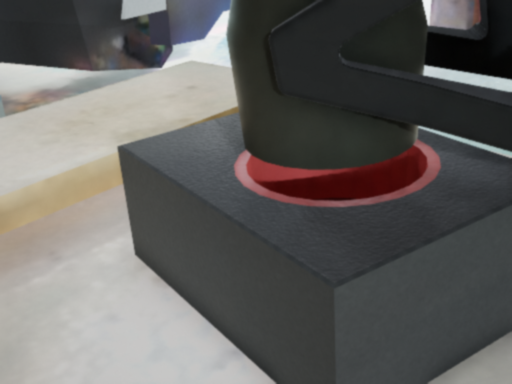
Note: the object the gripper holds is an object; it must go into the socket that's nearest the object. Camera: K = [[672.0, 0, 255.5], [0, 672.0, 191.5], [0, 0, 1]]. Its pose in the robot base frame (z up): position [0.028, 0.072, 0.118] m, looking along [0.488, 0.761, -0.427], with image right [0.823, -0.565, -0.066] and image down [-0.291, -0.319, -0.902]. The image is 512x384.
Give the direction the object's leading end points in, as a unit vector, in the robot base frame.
[0.01, -0.01, -1.00]
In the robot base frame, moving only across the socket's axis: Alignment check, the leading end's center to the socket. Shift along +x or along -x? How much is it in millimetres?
3.7 mm +x
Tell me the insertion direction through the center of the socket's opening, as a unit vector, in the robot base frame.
[0.00, 0.00, -1.00]
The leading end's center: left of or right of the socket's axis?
left
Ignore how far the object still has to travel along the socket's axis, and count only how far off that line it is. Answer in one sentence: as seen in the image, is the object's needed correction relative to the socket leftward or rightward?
Its needed correction is rightward.
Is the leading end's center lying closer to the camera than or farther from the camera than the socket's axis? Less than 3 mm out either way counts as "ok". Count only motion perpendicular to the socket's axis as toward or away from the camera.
closer
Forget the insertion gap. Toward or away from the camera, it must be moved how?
Away from the camera
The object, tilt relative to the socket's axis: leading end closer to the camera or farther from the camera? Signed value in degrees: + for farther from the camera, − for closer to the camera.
0
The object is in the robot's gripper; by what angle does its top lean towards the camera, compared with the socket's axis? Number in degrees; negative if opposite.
0
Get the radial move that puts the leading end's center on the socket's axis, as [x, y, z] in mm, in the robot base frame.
[3.7, 1.8, 0.0]
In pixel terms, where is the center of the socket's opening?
(335, 161)
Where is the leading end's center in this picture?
(329, 135)
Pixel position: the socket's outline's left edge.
(246, 163)
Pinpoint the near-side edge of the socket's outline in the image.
(336, 200)
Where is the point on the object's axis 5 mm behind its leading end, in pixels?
(328, 118)
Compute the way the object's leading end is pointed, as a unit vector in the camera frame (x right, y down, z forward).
[0.08, 0.90, 0.42]
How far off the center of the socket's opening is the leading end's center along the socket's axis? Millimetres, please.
9.3 mm
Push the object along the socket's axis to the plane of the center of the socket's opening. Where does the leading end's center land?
(329, 166)
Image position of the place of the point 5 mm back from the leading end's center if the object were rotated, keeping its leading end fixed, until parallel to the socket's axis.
(328, 118)
